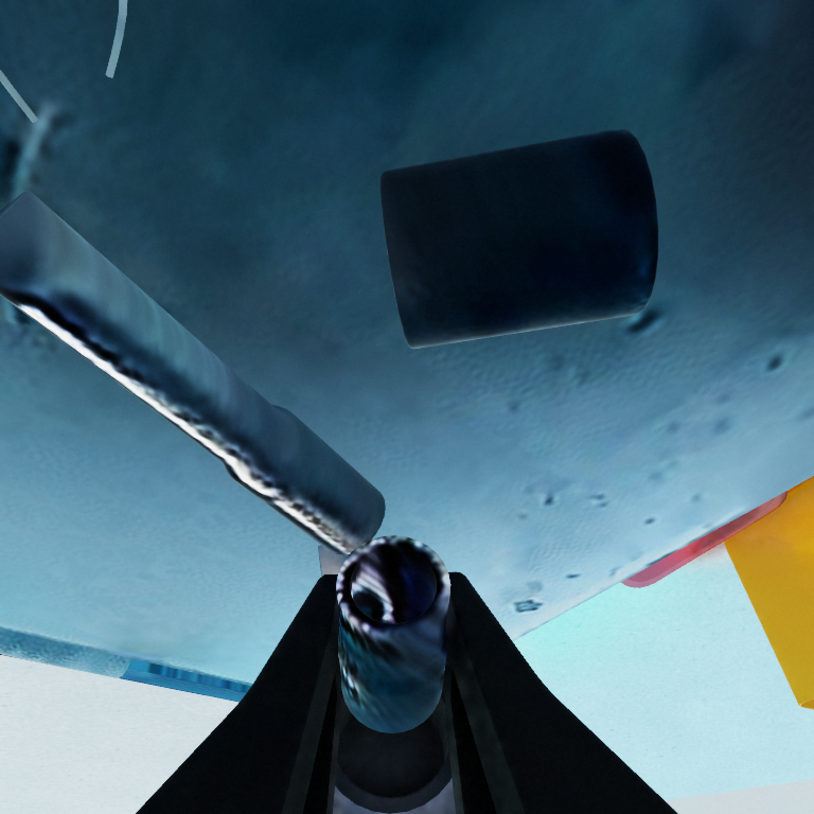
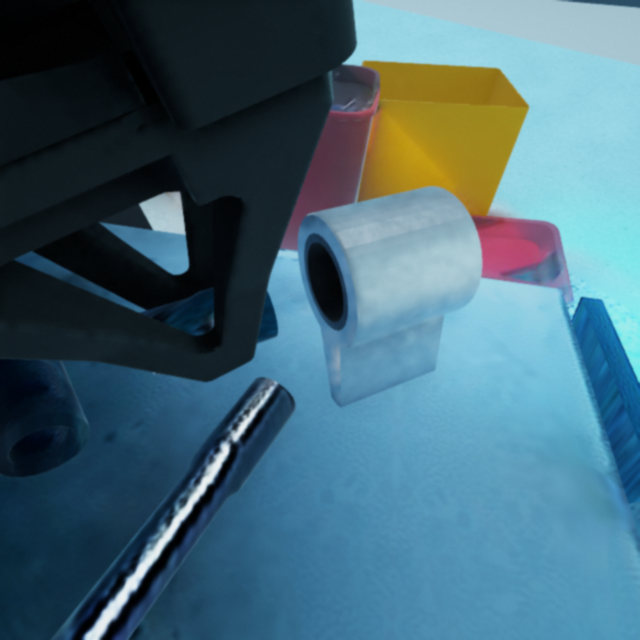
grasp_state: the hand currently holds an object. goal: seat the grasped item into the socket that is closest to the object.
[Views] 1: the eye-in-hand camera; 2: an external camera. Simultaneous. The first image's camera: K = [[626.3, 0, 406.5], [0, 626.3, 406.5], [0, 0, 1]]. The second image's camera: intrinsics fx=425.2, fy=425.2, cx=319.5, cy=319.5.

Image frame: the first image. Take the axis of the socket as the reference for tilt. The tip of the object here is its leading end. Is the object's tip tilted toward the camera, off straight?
Yes.
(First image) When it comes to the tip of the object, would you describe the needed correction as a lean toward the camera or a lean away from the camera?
Away
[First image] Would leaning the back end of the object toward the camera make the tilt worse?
No
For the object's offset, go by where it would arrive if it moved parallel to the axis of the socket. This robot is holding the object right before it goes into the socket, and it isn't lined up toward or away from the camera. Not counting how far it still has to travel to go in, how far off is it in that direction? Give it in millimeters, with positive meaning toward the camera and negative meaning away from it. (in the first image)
-2.3 mm
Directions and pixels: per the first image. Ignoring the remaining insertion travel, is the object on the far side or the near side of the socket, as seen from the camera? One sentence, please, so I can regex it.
It is on the far side.
